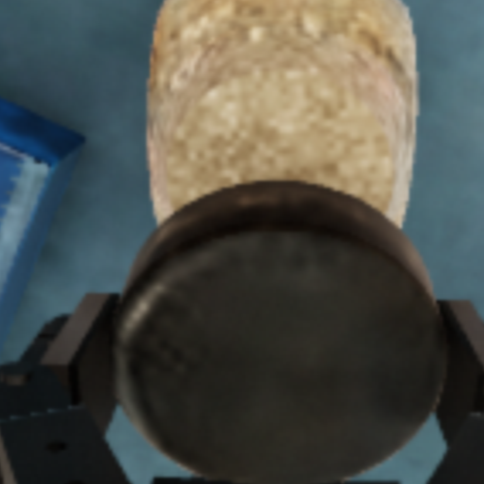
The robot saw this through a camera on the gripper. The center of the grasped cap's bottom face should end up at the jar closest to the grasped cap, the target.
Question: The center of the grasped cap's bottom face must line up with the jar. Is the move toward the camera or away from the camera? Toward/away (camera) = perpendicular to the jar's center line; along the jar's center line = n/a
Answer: Toward
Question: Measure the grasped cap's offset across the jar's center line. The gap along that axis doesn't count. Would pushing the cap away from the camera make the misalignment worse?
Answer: Yes
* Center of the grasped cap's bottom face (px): (278, 321)
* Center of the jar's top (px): (280, 181)
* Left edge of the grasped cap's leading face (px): (124, 316)
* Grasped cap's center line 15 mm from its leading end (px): (277, 366)
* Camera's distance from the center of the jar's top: 17.9 cm
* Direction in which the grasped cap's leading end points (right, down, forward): [0.04, -0.50, 0.86]
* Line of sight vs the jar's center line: 22.0°
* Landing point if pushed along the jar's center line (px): (280, 251)
